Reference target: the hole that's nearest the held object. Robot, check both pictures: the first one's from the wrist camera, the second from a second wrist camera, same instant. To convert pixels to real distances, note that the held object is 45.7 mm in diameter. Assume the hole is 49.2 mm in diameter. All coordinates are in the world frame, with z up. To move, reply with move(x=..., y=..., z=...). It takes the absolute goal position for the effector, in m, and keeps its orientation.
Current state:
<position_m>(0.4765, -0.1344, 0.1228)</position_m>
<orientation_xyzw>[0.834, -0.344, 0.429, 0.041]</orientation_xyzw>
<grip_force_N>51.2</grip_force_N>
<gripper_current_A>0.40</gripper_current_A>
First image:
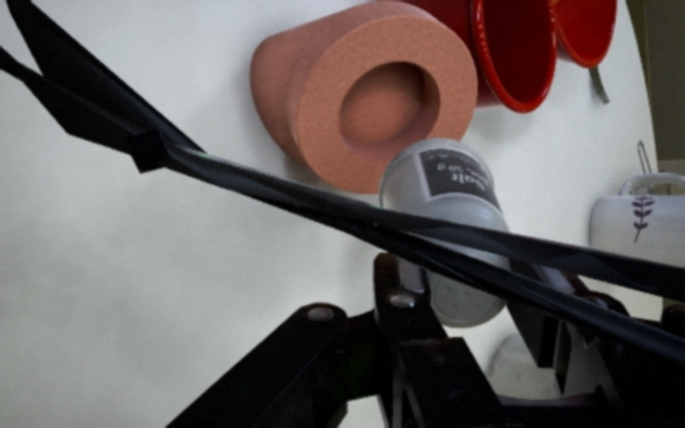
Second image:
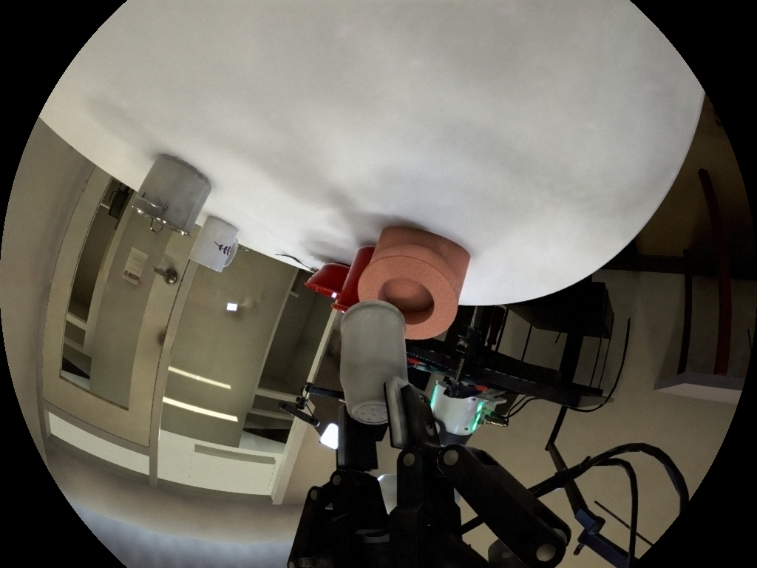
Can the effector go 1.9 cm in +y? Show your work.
Now at (0.4765, -0.1344, 0.1228)
Move by (0.0000, 0.0190, 0.0000)
x: 0.4765 + 0.0000 = 0.4765
y: -0.1344 + 0.0190 = -0.1154
z: 0.1228 + 0.0000 = 0.1228
Final answer: move(x=0.4765, y=-0.1154, z=0.1228)
